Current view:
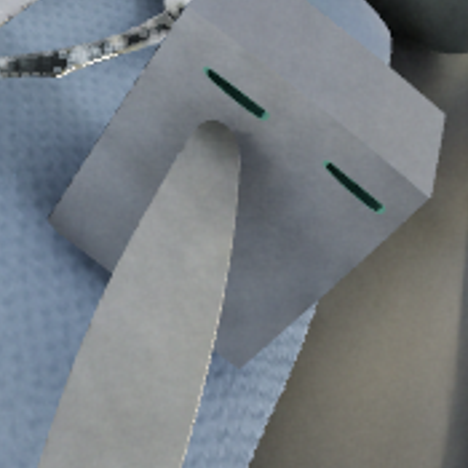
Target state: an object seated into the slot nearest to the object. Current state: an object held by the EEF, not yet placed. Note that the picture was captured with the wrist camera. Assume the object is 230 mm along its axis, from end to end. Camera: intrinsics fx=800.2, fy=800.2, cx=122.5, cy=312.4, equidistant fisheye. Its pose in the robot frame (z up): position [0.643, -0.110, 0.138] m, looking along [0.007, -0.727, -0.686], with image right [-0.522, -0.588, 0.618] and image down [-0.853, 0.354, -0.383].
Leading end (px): (222, 124)
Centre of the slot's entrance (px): (234, 93)
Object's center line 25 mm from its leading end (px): (194, 213)
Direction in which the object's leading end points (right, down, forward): [0.26, -0.73, 0.63]
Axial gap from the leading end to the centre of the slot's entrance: 2.6 mm
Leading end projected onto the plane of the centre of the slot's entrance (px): (226, 118)
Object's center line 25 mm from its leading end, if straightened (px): (173, 190)
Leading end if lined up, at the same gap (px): (230, 99)

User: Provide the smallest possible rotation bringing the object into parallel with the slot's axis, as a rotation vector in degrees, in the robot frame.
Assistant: [1, 0, -12]

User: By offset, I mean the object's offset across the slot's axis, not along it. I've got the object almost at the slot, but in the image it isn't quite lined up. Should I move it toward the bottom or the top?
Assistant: top

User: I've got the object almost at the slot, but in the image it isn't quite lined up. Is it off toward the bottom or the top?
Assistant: bottom

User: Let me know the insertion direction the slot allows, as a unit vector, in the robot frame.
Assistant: [0.30, -0.95, 0.00]

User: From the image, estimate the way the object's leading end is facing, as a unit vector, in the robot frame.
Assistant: [0.49, -0.87, 0.01]

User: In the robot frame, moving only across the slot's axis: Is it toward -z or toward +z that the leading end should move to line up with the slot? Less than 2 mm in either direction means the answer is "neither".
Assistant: +z

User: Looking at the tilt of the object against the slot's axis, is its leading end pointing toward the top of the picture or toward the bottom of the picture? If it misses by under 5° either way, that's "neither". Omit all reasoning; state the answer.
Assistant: Up

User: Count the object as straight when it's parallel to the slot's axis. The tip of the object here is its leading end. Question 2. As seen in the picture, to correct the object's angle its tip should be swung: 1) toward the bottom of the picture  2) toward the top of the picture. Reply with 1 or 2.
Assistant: 1

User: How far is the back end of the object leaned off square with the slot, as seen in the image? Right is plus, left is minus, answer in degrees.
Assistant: 8°
